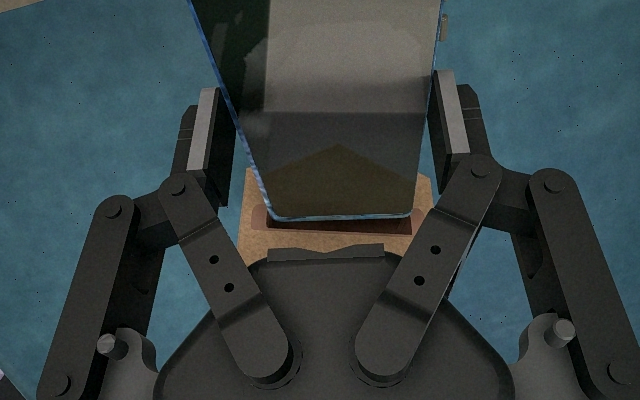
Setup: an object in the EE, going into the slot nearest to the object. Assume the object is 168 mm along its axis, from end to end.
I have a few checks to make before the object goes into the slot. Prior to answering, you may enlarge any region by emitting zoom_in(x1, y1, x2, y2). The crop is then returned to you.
zoom_in(220, 0, 530, 310)
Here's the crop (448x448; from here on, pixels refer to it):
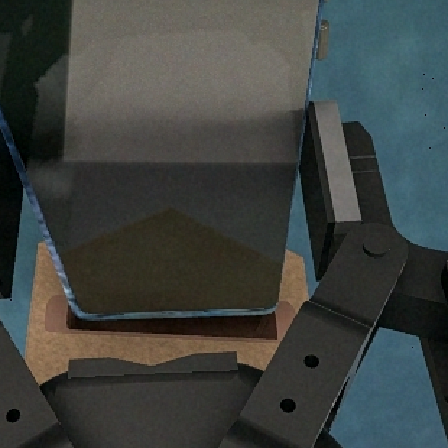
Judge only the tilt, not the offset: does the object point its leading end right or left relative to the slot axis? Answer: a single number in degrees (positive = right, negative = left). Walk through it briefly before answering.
Leading end at (174, 308)
50 mm back along its center line: (164, 224)
If it were straight, that would be at (192, 223)
The difference has a component of 27.0 px left
At about 3.42 px/mm, that's 27.0 / 3.42 = 7.9 mm
Its tail end leans asin(7.9 / 50) = 9° that way, so its leading end points right
Answer: 9
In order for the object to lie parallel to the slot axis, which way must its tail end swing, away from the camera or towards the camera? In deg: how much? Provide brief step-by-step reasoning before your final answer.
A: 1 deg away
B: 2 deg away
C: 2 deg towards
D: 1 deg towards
Leading end at (174, 308)
50 mm back along its center line: (164, 224)
If it were straight, that would be at (192, 223)
The difference has a component of 4.6 px towards the camera
At about 2.73 px/mm, that's 4.6 / 2.73 = 1.7 mm
Its tail end leans asin(1.7 / 50) = 2° that way, so its leading end points away from the camera
Answer: B
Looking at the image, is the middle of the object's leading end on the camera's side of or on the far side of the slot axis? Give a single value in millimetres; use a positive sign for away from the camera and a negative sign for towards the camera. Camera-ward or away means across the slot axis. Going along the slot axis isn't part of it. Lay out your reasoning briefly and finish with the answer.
Leading end at (174, 308), slot at (172, 316)
Gap along the axis ≈ 6.8 mm
Pushed straight in, it lands at (172, 318)
Its miss has a component of 1.5 px towards the camera
Scale that way ≈ 2.39 px/mm
Offset = 1.5 / 2.39 = 0.6 mm
Answer: -0.6
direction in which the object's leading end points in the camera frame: [0.10, 0.52, 0.85]
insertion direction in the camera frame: [-0.07, 0.52, 0.85]
